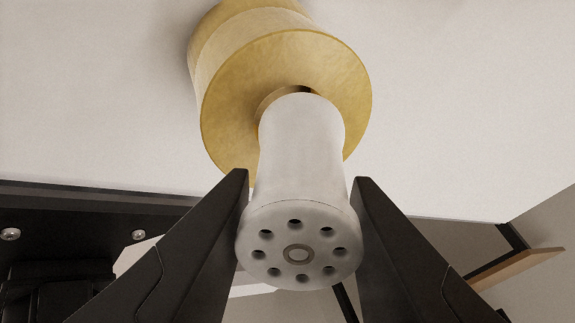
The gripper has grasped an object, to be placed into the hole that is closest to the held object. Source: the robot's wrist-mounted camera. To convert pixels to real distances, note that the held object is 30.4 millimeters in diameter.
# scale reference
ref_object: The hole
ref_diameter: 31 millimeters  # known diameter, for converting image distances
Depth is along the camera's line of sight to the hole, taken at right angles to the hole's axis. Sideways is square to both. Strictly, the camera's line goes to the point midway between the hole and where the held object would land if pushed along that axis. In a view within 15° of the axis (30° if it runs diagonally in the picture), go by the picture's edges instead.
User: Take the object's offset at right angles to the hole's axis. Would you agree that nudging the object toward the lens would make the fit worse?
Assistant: Yes
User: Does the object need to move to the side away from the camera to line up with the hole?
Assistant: Yes
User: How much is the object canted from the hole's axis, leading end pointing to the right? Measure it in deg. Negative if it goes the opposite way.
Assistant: 16
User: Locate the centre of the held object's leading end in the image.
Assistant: (301, 129)
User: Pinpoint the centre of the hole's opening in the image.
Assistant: (291, 122)
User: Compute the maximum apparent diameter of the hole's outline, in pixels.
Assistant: 78 px
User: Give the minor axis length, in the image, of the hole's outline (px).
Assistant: 66 px
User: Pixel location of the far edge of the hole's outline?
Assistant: (307, 148)
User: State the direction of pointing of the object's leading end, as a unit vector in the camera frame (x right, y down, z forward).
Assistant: [0.05, -0.59, 0.81]
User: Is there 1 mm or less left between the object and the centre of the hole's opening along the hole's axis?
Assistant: no
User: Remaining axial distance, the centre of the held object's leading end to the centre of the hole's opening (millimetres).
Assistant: 13.1 mm
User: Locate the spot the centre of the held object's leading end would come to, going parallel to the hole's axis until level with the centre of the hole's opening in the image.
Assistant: (291, 113)
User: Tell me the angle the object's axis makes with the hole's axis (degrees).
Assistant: 18 degrees
